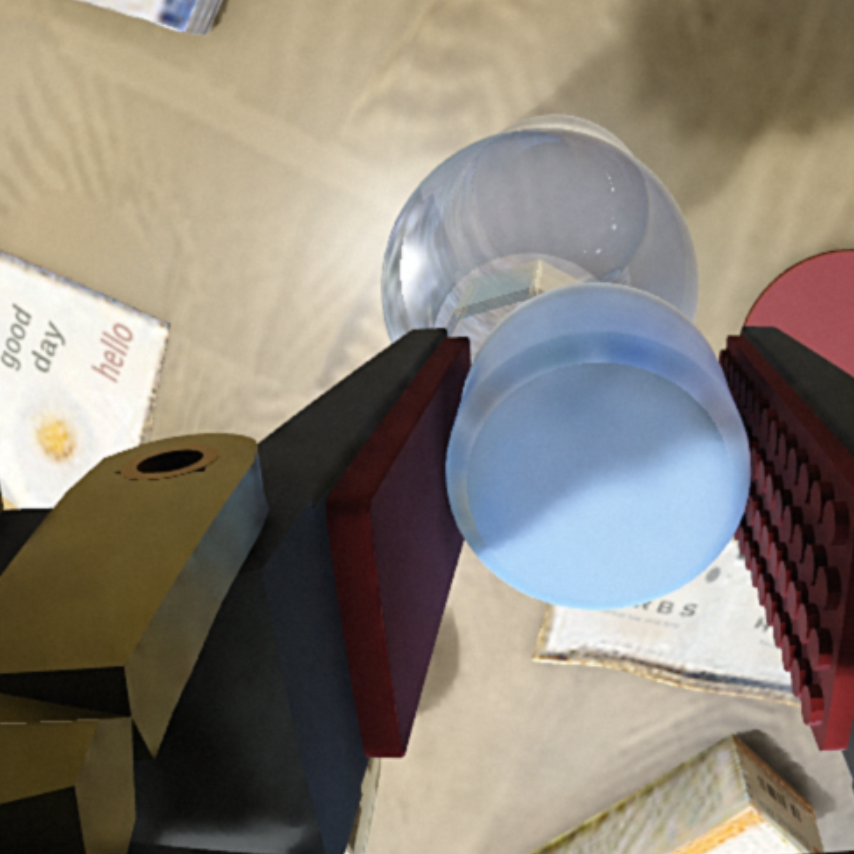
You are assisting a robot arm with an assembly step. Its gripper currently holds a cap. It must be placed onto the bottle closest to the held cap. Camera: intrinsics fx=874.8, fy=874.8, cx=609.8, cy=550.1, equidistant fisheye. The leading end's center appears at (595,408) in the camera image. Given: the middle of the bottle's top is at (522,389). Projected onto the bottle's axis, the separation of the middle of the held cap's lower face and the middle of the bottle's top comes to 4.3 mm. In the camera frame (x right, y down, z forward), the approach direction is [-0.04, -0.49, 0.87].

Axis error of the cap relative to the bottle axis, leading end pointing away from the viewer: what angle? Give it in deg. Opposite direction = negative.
-1
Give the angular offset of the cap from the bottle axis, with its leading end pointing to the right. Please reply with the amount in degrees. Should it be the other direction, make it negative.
0
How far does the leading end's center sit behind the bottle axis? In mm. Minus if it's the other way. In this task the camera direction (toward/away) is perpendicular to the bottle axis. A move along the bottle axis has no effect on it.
0.6
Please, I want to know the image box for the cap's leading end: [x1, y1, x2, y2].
[464, 280, 724, 522]
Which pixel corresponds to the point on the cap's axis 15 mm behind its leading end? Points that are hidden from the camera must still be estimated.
(597,458)
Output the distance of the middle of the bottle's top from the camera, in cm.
11.1 cm
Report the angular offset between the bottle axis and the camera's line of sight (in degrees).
19
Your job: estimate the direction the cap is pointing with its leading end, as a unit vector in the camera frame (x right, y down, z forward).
[-0.03, -0.50, 0.86]
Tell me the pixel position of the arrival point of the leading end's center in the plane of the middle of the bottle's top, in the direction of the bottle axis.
(594,396)
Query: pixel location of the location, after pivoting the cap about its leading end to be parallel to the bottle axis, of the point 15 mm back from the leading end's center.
(598,456)
